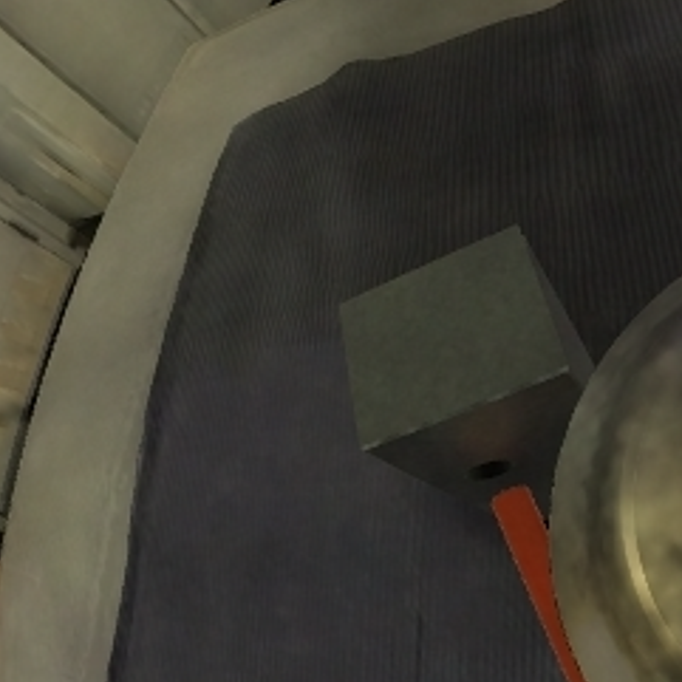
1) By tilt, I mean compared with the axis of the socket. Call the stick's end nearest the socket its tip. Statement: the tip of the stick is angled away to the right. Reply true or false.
false

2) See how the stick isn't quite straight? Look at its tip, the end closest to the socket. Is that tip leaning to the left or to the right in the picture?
Left

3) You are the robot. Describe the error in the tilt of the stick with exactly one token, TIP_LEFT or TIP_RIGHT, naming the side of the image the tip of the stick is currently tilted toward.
TIP_LEFT

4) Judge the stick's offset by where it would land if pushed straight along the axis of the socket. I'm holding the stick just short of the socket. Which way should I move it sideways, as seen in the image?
Left.

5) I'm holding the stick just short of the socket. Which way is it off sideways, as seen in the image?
Right.
